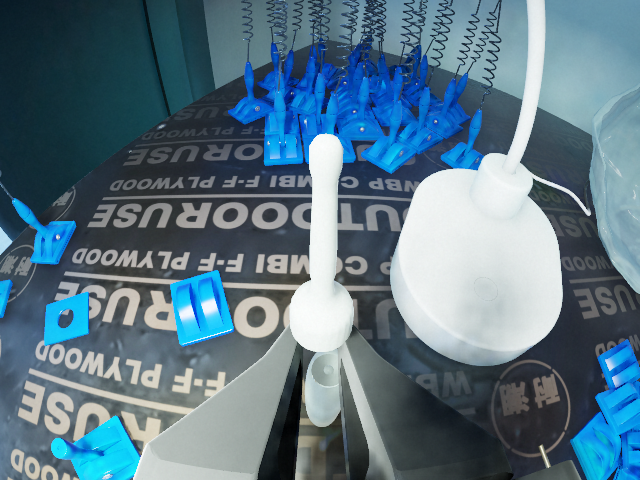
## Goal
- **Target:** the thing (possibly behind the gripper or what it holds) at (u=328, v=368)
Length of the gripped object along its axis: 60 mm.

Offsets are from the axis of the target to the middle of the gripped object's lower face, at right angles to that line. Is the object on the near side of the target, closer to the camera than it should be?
No
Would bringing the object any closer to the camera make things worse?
No
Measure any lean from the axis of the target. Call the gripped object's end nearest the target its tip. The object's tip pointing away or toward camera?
toward
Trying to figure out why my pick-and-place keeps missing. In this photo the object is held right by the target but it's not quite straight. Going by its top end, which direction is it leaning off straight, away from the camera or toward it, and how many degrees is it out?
Away from the camera, 2°
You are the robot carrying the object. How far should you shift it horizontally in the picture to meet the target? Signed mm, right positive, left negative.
+4.3 mm
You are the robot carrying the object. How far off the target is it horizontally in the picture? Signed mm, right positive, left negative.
-4.3 mm
